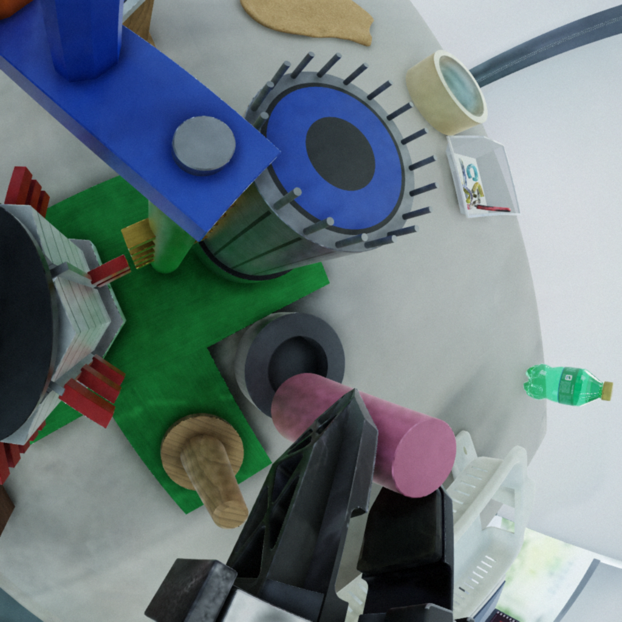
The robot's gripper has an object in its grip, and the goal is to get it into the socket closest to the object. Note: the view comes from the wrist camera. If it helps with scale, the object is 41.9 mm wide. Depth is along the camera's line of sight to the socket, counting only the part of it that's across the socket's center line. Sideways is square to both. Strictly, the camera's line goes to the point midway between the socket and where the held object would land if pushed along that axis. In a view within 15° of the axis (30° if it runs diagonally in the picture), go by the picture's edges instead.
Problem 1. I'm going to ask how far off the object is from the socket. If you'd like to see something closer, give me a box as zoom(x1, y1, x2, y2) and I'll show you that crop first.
zoom(190, 220, 530, 560)
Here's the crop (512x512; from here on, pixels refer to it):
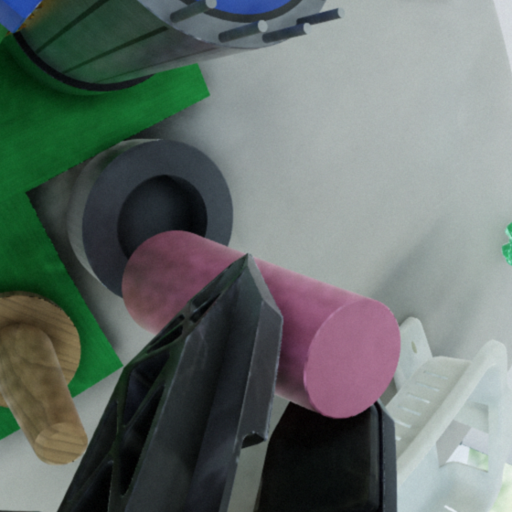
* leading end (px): [175, 284]
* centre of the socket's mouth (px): [164, 224]
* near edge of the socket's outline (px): [123, 202]
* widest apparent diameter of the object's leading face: 108 px
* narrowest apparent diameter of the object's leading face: 102 px
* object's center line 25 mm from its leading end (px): [200, 296]
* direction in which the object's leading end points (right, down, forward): [-0.34, 0.14, 0.93]
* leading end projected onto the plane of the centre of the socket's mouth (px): [141, 263]
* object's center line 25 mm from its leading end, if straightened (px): [210, 305]
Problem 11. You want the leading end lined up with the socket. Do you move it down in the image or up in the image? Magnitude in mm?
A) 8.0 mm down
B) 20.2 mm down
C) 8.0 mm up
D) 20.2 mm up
D
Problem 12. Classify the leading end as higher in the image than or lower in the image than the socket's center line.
lower
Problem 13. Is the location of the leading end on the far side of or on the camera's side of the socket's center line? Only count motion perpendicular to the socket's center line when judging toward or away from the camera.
camera's side
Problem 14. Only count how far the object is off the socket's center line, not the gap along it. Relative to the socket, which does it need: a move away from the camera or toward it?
away
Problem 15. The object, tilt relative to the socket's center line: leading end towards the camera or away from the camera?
away
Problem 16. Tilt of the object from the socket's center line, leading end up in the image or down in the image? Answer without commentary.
down
